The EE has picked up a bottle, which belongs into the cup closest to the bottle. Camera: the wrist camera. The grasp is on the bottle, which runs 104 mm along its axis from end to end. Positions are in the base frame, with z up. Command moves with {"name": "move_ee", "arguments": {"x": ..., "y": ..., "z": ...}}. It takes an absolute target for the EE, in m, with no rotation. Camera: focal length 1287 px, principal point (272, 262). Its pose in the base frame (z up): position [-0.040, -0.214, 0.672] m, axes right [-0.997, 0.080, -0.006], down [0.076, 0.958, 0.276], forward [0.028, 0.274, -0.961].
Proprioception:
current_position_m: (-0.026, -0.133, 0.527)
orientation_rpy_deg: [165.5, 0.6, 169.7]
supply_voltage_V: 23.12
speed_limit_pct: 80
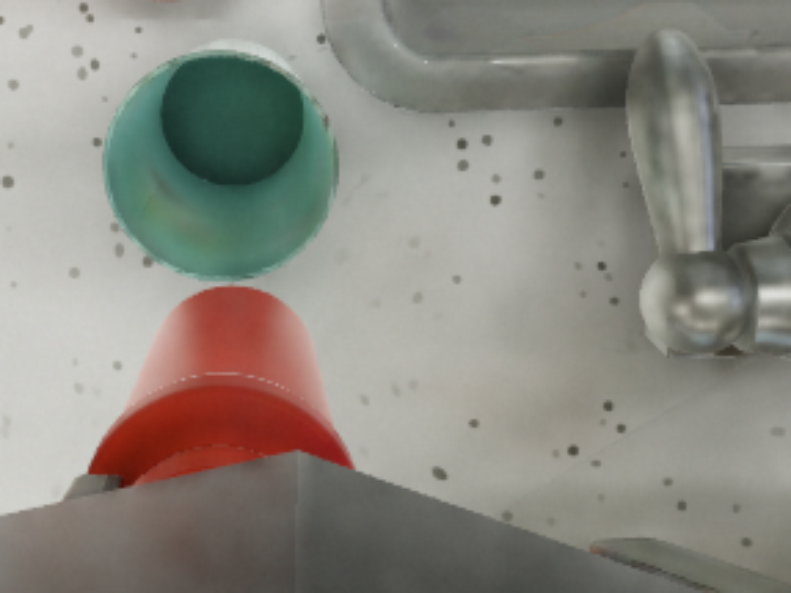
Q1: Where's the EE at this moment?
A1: (-0.026, -0.133, 0.527)
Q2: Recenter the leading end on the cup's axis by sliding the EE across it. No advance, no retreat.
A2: {"name": "move_ee", "arguments": {"x": -0.025, "y": -0.164, "z": 0.527}}
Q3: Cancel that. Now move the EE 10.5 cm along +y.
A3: {"name": "move_ee", "arguments": {"x": -0.026, "y": -0.028, "z": 0.527}}
